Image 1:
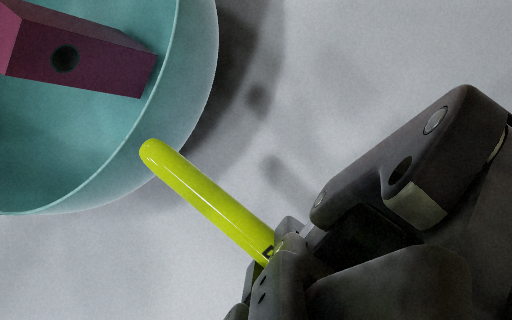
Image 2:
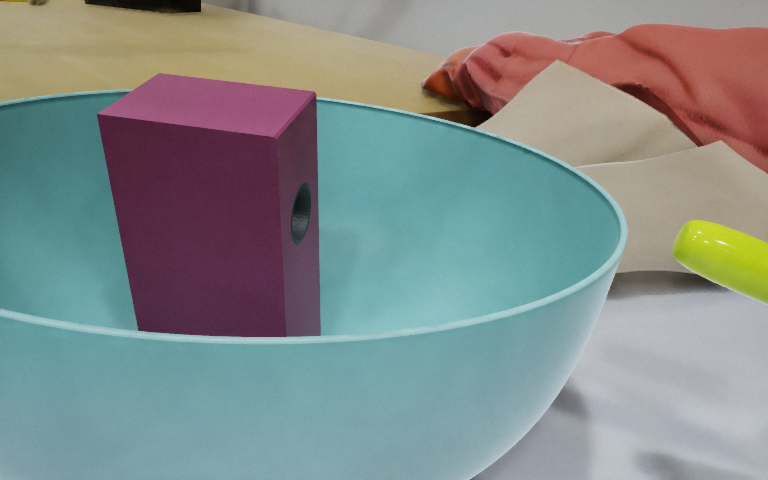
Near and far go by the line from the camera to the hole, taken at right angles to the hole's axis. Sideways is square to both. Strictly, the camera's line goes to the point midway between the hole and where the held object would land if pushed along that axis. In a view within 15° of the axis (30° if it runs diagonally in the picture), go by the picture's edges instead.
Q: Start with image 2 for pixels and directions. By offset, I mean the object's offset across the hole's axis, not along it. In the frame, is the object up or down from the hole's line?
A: It's up from the line in the frame.
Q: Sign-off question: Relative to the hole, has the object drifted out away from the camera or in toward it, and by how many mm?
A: In toward the camera, 6.7 mm
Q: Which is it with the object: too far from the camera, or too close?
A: Too close to the camera, 6.7 mm.
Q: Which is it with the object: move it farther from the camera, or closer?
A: Move it farther from the camera, 6.7 mm.
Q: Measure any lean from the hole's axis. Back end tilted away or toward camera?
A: away
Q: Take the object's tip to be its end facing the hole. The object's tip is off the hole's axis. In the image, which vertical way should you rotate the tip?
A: Down
